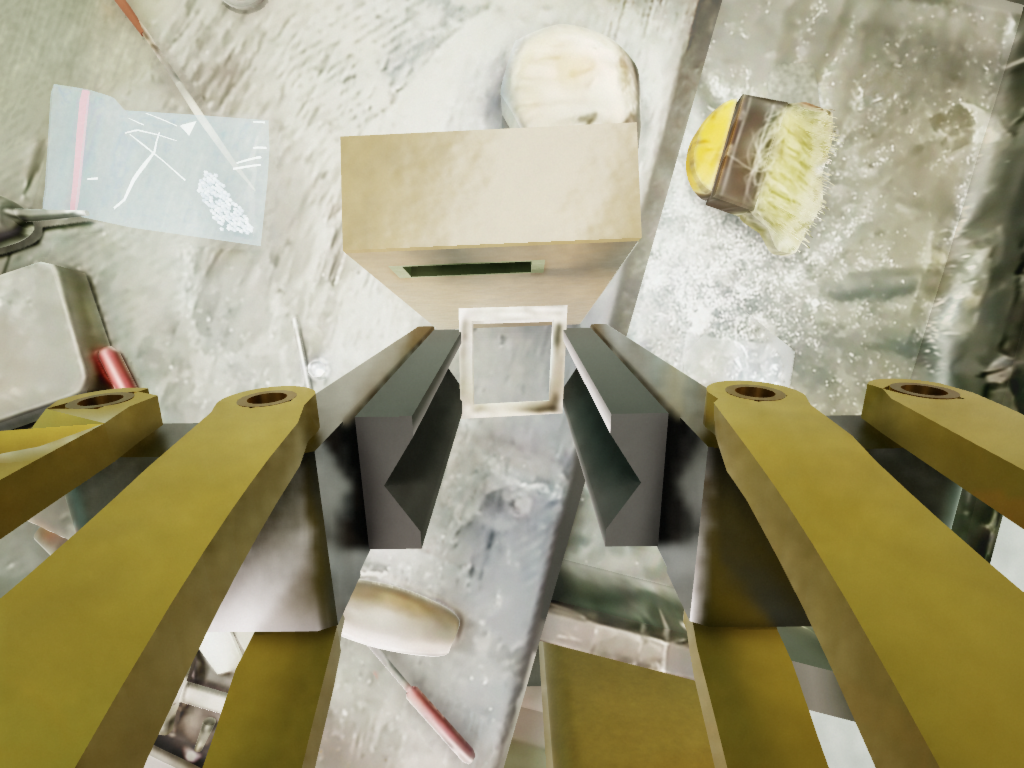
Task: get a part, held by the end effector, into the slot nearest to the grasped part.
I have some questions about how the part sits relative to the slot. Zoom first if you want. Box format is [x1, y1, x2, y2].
[320, 220, 660, 560]
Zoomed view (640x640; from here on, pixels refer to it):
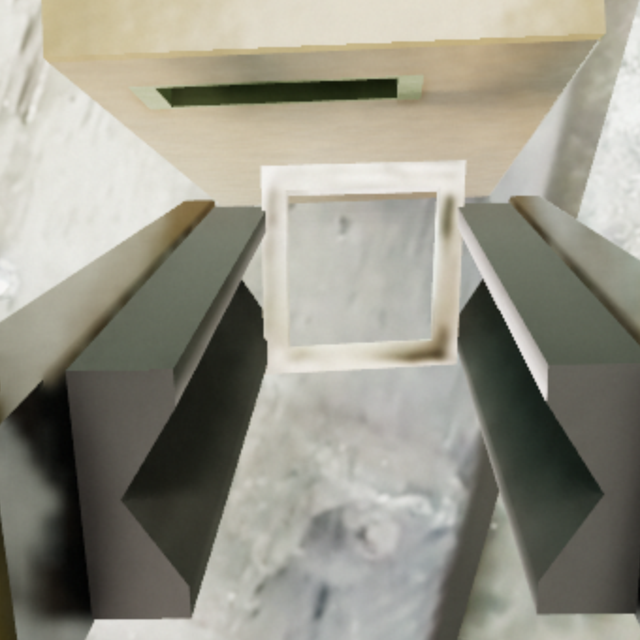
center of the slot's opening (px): (280, 93)
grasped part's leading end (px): (363, 166)
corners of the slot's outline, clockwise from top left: (154, 88), (398, 77), (397, 97), (171, 107)
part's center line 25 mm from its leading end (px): (368, 346)
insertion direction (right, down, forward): [-0.03, -1.00, 0.04]
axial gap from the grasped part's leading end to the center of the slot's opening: 9.9 mm
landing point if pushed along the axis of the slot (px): (360, 96)
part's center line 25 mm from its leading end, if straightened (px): (369, 346)

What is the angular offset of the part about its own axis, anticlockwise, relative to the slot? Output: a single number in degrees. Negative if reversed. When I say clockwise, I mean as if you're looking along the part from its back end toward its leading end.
-2

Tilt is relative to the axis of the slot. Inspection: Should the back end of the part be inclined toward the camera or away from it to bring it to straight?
The back end should be inclined 2° toward the camera.

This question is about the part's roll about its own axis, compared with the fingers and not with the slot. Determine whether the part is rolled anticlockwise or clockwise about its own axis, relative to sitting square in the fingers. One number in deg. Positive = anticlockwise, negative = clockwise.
-1

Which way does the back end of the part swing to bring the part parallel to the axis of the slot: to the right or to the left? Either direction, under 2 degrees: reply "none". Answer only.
none
